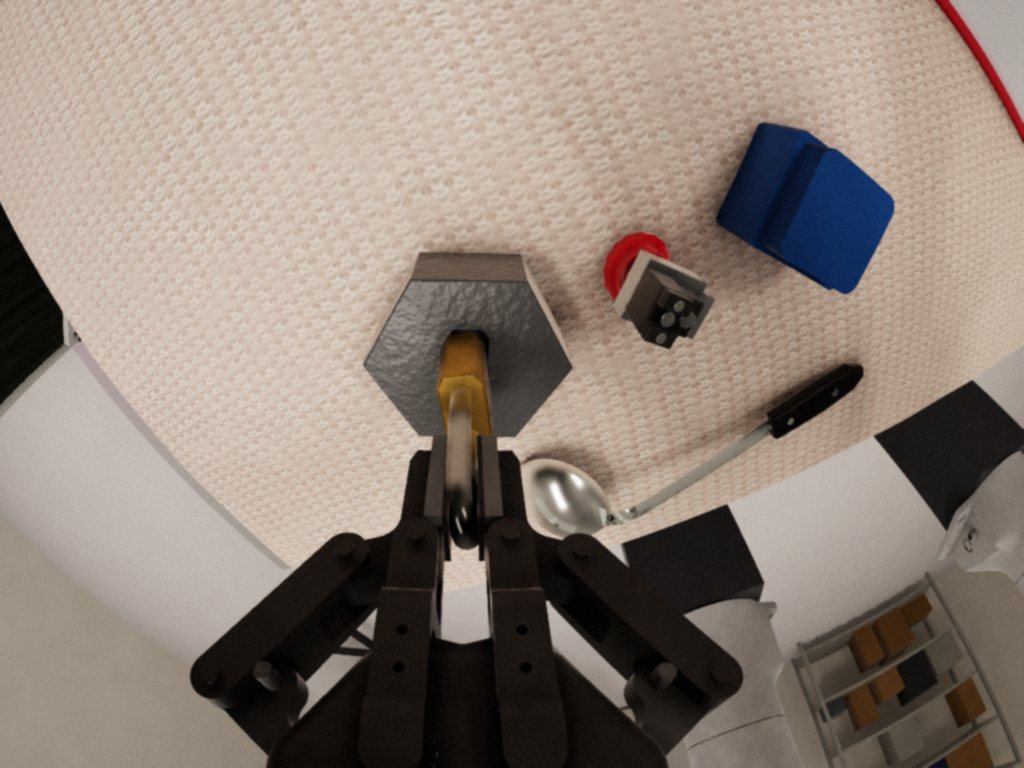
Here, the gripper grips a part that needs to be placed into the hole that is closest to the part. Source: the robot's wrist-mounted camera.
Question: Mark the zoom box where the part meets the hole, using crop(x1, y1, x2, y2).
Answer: crop(240, 210, 590, 560)
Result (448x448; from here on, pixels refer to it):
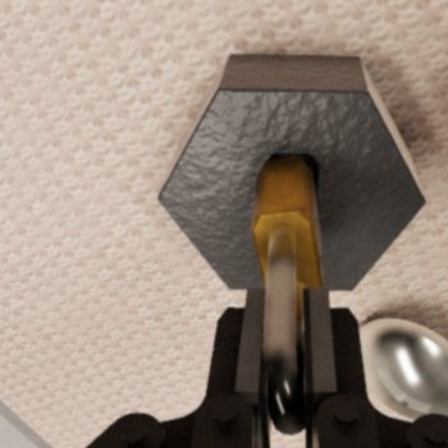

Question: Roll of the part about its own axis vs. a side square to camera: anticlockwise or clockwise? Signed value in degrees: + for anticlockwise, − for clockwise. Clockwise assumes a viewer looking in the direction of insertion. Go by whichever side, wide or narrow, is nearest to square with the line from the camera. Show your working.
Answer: Across its leading end, its midline runs from (263, 206) to (316, 199)
Square to the camera, that would run from (263, 202) to (316, 203)
So it's rolled about 10° anticlockwise
So: 10

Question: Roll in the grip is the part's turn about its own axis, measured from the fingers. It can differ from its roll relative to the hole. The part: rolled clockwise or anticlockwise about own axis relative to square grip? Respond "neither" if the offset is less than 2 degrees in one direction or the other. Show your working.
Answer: Across its leading end, its midline runs from (263, 206) to (316, 199)
Square in the fingers, that would run from (263, 202) to (316, 203)
So it's rolled about 8° anticlockwise
So: anticlockwise

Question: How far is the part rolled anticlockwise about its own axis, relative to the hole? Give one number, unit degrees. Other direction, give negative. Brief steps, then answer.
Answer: Across its leading end, its midline runs from (263, 206) to (316, 199)
Matched to the hole, that would run from (263, 202) to (316, 203)
So it's rolled about 9° anticlockwise
So: 9

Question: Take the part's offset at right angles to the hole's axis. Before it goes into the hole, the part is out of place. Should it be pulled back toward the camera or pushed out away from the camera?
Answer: Pushed out

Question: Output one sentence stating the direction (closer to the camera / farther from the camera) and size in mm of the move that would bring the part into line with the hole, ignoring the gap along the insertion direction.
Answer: Move it 1.5 mm farther from the camera.

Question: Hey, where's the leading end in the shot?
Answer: (289, 202)

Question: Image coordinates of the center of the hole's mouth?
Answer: (291, 201)

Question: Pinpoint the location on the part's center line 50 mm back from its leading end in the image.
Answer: (287, 302)

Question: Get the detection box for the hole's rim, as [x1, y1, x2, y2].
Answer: [261, 153, 321, 244]

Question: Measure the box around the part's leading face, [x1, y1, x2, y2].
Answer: [258, 156, 320, 244]

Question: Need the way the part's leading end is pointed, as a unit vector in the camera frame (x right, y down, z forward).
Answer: [-0.07, -0.57, 0.82]

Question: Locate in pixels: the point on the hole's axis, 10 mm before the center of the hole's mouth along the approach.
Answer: (290, 217)

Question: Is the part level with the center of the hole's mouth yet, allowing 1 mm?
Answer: no

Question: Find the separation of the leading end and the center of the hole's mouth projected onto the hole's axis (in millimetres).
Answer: 3.7 mm

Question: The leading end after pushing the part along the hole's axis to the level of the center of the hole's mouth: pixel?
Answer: (290, 197)

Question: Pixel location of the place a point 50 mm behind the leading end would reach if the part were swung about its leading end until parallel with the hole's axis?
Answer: (286, 300)
